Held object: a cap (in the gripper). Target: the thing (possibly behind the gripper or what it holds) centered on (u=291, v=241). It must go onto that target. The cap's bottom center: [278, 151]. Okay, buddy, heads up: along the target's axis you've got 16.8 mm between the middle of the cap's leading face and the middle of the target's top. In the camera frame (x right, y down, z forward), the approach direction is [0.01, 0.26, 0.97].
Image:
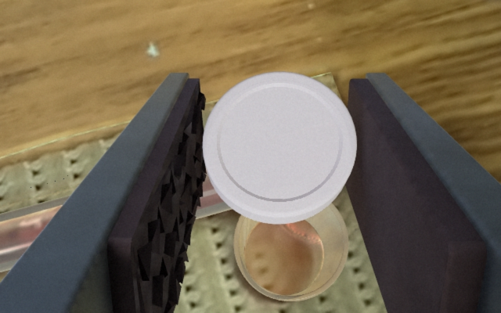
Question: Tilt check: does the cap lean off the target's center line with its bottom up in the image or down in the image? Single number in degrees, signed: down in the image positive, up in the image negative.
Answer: 2.1

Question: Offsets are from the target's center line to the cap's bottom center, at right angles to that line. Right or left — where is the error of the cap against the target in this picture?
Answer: Left

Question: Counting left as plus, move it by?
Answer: -3.0 mm

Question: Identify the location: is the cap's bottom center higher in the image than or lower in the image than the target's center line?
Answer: Higher

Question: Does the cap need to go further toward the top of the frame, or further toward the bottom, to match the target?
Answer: Further toward the bottom
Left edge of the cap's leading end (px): [204, 152]
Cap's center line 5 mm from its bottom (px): [279, 141]
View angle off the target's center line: 7.2°
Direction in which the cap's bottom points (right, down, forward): [0.02, 0.29, 0.96]
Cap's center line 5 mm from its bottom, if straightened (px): [279, 143]
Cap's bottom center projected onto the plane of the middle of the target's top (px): [274, 175]
